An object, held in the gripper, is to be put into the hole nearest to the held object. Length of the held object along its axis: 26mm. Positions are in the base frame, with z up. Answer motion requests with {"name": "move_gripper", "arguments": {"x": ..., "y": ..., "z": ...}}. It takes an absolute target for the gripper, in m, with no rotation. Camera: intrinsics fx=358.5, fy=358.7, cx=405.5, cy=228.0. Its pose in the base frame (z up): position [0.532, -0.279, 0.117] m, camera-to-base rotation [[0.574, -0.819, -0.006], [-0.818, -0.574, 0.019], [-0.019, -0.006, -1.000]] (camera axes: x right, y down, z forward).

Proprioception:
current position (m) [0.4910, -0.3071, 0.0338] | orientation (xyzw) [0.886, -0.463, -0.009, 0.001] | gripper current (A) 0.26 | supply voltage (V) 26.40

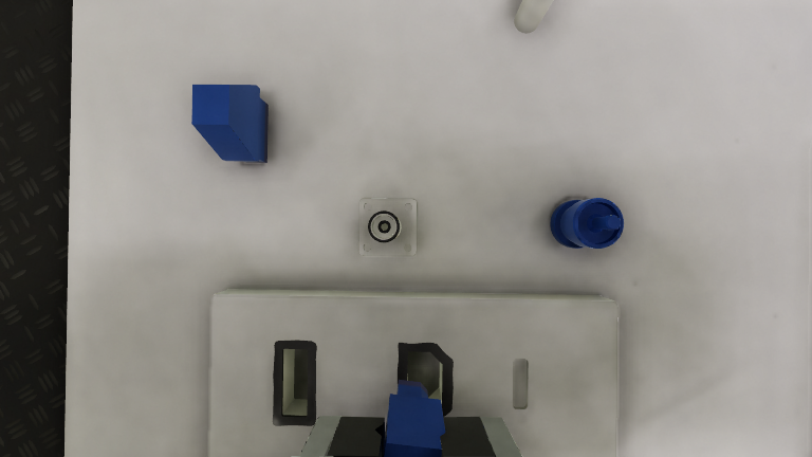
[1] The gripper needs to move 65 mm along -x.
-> {"name": "move_gripper", "arguments": {"x": 0.4260, "y": -0.3071, "z": 0.0338}}
